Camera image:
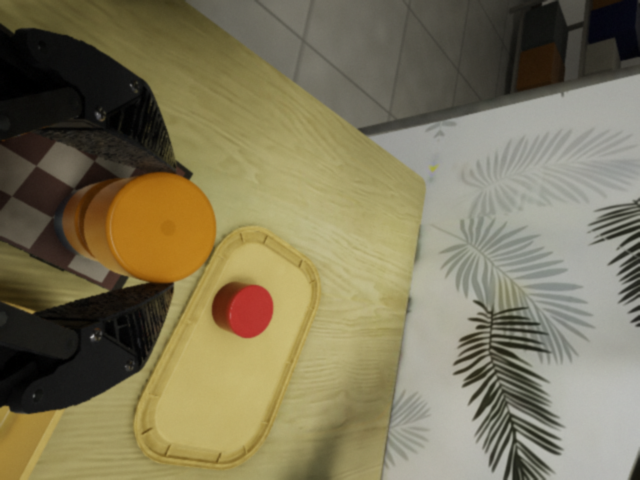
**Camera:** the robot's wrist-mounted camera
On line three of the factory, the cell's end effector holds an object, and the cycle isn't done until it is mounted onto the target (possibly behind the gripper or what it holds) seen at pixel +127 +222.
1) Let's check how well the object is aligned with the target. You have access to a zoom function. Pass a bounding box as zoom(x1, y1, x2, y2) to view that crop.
zoom(40, 110, 240, 310)
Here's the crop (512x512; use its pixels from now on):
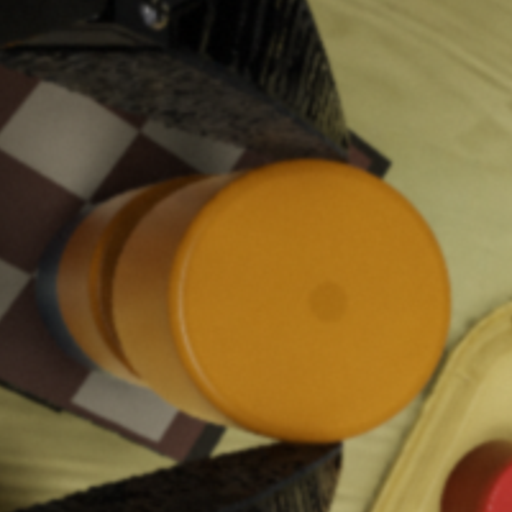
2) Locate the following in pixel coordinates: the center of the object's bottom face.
[253, 300]
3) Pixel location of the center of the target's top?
[223, 288]
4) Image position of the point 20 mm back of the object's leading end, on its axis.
[291, 301]
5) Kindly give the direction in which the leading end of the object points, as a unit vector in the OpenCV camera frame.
[-0.72, -0.03, 0.69]
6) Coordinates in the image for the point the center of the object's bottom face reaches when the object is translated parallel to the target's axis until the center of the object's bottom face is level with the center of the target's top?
[211, 299]
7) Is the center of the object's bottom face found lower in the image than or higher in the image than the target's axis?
Lower
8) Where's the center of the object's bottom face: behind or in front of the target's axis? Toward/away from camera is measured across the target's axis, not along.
In front
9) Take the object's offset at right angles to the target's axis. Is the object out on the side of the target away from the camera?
No
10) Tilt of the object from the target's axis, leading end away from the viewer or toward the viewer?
Toward
